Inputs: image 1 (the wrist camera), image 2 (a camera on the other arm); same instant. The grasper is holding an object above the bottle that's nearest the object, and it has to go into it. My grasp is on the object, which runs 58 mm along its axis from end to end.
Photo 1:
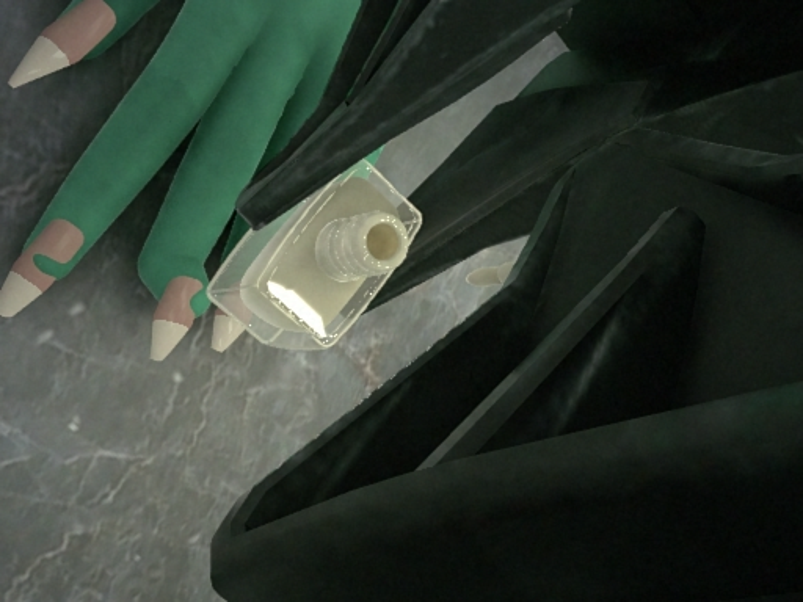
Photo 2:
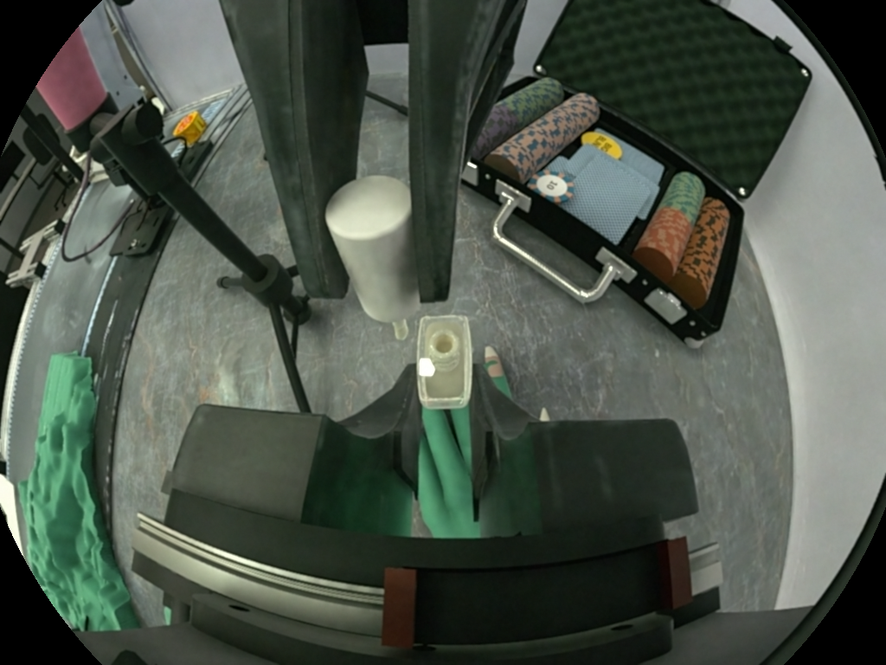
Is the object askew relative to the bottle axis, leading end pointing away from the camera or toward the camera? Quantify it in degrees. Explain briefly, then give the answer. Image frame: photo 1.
If it were straight, the object would be seen about 37° from end-on
It's seen about 34° from end-on
Its rear end leans 37 - 34 = 3° toward the camera, so its leading end points away from the camera
So: away, 3 degrees
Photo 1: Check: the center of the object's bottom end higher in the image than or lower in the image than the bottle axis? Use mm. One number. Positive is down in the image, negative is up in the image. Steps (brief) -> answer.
Leading end at [471, 278], bottle at [383, 241]
Gap along the axis ≈ 11.5 mm
Pushed straight in, it lands at [433, 284]
Its miss has a component of 50.9 px down in the image
Scale that way ≈ 5.56 px/mm
Offset = 50.9 / 5.56 = 9.2 mm
So: 9.2
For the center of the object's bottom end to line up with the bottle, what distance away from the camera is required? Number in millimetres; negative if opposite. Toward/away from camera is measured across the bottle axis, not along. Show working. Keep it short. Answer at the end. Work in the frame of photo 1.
Photo 1: leading end at [471, 278], bottle at [383, 241]
Photo 2: leading end at [403, 336], bottle at [443, 343]
Let g be the gap along the axis, d the offset away from photo 1's camera, and s the offset downward in photo 1
s ≈ 9.2 mm
In photo 1 it looks 13.4 mm out along the axis: 0.54 g + 0.84 d - 0.04 s = 13.4
In photo 2 it looks 3.3 mm out along the axis: 0.31 g - 0.69 d + 0.65 s = 3.3
Solving: g = 11.5 mm, d = 9.0 mm
So: -9.0
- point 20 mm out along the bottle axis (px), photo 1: [449, 226]
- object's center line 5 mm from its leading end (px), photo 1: [488, 276]
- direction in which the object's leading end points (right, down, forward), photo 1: [-0.48, 0.05, 0.87]
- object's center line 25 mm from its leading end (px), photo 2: [392, 298]
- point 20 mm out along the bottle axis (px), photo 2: [442, 322]
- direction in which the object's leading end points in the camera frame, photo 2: [-0.01, 0.39, 0.92]
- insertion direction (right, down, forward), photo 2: [0.03, 0.34, 0.94]
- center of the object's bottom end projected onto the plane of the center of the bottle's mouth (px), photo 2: [407, 347]
